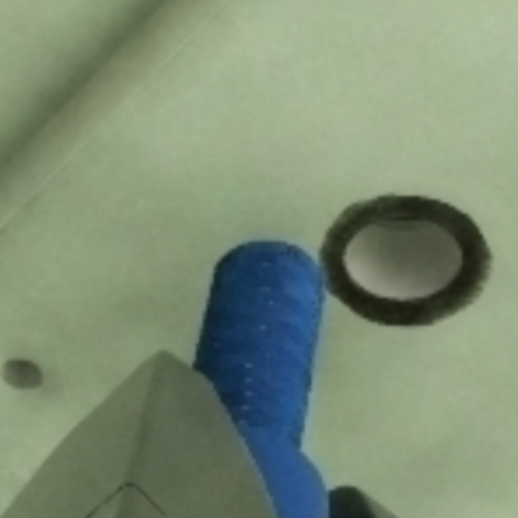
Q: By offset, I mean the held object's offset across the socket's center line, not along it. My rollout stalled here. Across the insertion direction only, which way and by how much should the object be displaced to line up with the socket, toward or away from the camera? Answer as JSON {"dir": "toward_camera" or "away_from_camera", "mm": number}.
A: {"dir": "away_from_camera", "mm": 4.4}
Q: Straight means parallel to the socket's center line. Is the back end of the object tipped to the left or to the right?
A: left
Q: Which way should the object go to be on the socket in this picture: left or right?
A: right
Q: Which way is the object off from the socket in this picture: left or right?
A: left
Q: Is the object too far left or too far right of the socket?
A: left
